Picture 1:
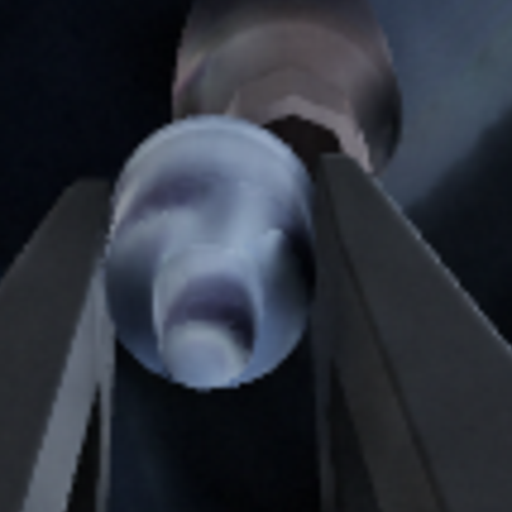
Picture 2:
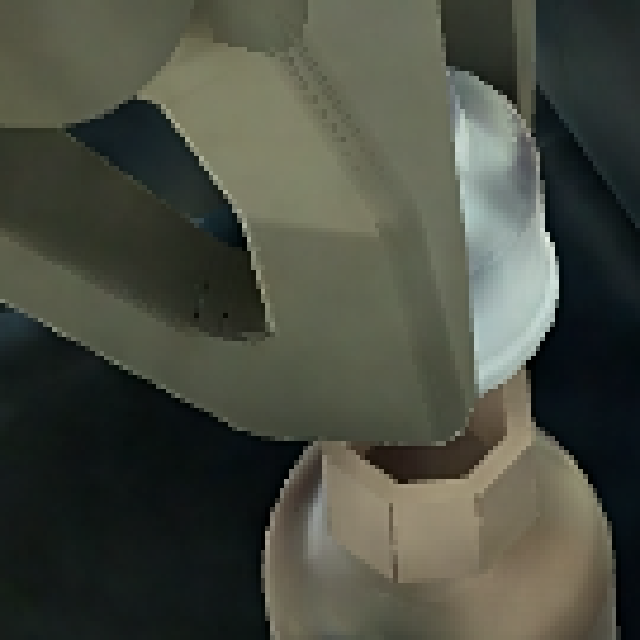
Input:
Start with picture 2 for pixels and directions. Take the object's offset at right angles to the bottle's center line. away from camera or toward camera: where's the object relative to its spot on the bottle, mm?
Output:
away from camera, 6.7 mm
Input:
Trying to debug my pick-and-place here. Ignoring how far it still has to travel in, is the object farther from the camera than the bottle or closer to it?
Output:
Farther
